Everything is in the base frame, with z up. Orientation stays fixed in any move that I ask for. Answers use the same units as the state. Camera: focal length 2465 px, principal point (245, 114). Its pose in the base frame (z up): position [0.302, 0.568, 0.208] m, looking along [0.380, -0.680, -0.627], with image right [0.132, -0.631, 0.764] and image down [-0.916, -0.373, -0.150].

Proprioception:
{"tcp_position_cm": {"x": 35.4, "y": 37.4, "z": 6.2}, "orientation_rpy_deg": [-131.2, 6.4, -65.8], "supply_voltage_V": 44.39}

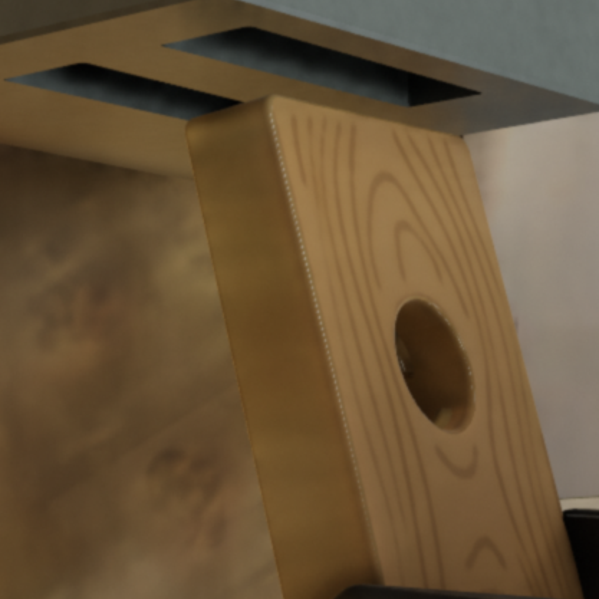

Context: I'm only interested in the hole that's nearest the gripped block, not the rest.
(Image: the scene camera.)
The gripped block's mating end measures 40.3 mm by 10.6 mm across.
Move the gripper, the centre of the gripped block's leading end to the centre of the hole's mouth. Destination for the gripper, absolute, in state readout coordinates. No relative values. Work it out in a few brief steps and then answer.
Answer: Now at {"x": 35.4, "y": 37.4, "z": 6.2}
Move by {"x": 0.3, "y": 0.5, "z": 0.4}
x: 35.4 + 0.3 = 35.7
y: 37.4 + 0.5 = 37.9
z: 6.2 + 0.4 = 6.6
=> {"x": 35.7, "y": 37.9, "z": 6.6}

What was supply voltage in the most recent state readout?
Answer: 44.39 V
